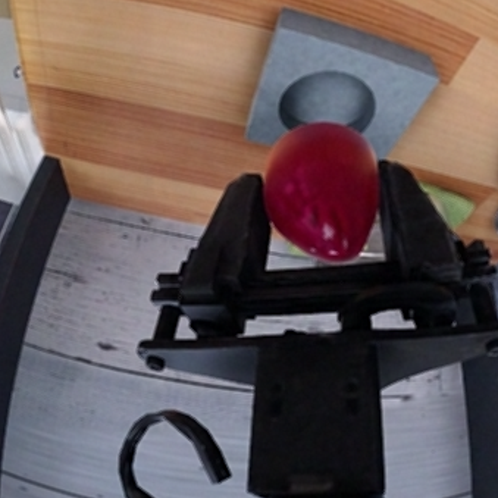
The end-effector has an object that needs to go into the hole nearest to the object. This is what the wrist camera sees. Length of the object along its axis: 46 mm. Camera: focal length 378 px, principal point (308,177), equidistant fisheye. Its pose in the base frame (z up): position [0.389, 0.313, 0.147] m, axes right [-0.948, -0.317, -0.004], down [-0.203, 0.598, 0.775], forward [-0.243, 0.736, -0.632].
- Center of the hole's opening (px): (327,110)
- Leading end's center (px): (321,170)
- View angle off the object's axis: 33.4 degrees
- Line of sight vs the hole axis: 40.7 degrees
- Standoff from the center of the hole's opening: 34 mm
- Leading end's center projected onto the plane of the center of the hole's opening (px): (320,111)
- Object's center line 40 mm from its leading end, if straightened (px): (323,265)
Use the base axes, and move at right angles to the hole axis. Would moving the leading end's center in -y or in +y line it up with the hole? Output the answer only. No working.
-y
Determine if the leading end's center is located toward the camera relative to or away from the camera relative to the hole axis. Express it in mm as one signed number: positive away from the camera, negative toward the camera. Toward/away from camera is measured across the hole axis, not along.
0
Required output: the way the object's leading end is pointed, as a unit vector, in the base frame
[-0.11, 0.26, -0.96]
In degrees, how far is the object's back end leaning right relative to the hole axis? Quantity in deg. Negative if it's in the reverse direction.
-0.4
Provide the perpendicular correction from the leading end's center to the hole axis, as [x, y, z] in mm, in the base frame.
[-2.8, -1.7, 0.0]
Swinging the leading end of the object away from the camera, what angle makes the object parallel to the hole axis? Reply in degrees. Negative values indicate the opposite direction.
-16.3
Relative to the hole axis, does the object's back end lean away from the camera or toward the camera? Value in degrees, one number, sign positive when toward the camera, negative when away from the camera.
16.3
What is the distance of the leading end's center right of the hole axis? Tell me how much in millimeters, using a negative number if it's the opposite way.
-3
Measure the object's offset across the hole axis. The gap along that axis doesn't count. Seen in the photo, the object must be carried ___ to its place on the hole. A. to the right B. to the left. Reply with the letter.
A
